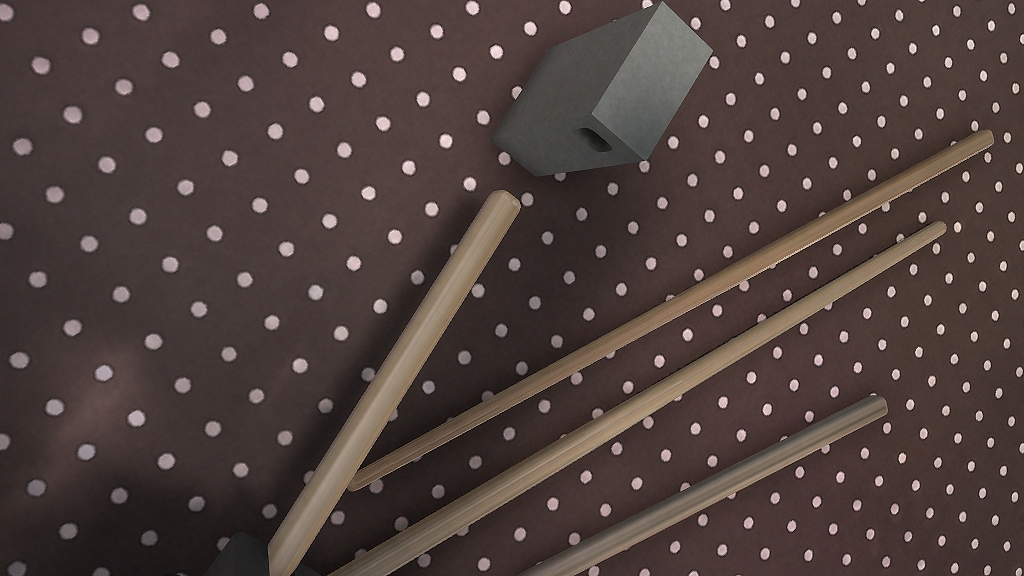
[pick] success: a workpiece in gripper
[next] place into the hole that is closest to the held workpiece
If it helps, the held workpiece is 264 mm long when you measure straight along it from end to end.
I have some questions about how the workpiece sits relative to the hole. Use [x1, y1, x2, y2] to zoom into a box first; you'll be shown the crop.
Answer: [410, 50, 720, 360]
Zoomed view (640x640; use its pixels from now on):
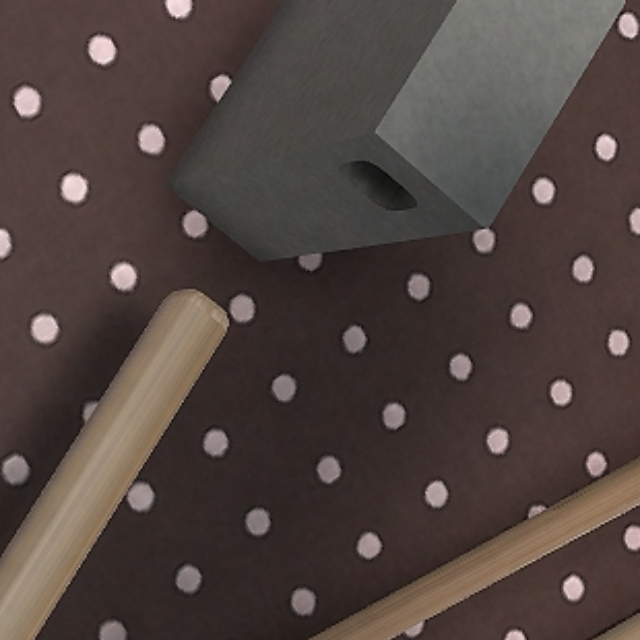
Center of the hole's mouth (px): (377,186)
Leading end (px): (204,300)
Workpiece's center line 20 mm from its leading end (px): (103,461)
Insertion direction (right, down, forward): [0.52, -0.83, 0.20]
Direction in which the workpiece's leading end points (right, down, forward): [0.51, -0.84, 0.20]
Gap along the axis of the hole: 21.8 mm
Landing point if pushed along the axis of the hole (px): (311,133)
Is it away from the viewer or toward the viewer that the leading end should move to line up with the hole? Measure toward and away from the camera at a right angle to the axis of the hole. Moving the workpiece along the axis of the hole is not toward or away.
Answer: Away
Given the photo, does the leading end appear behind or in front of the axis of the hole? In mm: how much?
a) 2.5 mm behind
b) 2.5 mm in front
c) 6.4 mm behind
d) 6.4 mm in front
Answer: b
